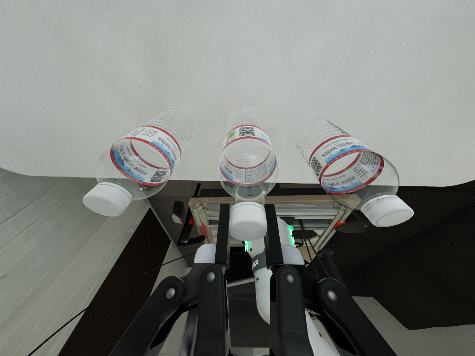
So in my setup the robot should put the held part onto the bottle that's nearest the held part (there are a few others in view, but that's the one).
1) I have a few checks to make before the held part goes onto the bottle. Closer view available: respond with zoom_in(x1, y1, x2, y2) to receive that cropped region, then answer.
zoom_in(180, 150, 280, 250)
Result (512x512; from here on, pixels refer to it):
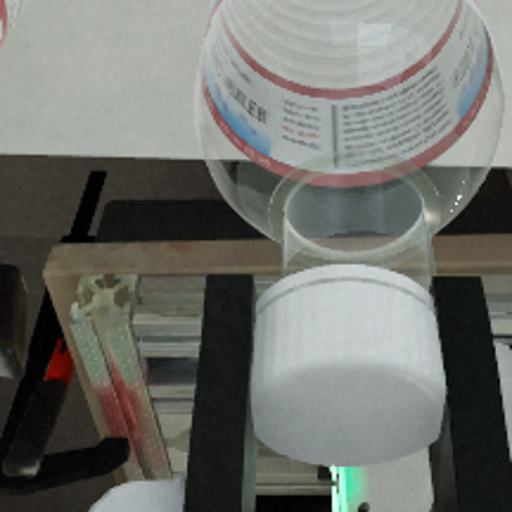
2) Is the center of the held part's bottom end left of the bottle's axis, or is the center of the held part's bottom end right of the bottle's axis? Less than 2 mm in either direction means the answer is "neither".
Left
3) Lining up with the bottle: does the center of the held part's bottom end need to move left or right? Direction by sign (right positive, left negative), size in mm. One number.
+2
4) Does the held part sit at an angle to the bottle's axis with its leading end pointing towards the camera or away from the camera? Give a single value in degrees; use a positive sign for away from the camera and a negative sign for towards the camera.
+1
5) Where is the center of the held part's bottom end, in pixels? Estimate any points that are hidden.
(344, 327)
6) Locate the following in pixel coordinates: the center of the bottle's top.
(354, 220)
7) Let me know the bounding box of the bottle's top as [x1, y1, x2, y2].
[268, 155, 441, 275]
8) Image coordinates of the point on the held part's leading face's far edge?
(348, 381)
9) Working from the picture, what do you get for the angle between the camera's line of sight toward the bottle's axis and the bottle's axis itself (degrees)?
47
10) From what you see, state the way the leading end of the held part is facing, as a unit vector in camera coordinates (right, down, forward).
[0.02, -0.63, 0.78]
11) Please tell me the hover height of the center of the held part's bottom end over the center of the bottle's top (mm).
22
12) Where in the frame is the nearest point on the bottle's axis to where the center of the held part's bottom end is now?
(361, 327)
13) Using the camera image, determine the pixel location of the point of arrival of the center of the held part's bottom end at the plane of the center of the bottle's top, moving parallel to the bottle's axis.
(340, 220)
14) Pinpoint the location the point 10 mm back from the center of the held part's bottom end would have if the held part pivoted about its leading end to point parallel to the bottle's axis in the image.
(347, 389)
